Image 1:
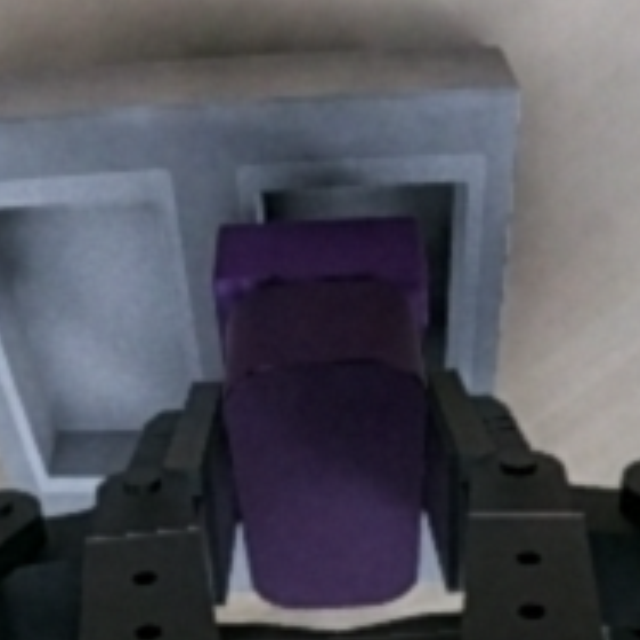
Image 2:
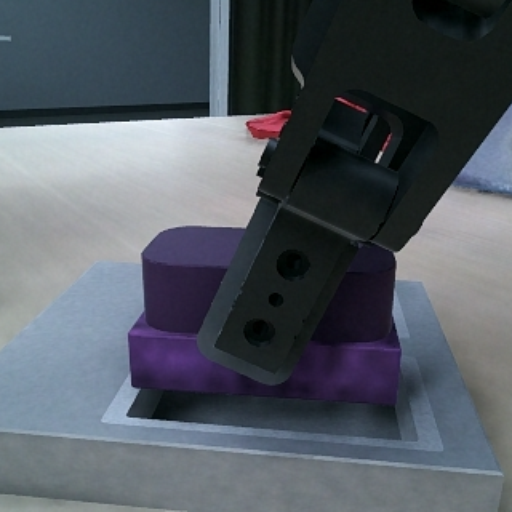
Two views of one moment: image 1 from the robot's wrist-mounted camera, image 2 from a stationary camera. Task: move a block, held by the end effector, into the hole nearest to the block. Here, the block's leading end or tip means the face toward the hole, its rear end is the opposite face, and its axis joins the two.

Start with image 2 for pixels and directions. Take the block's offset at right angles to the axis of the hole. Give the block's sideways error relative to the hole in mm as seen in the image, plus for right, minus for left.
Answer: -2.2 mm

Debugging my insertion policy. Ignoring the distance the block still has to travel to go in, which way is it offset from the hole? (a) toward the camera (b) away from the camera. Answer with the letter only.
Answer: b
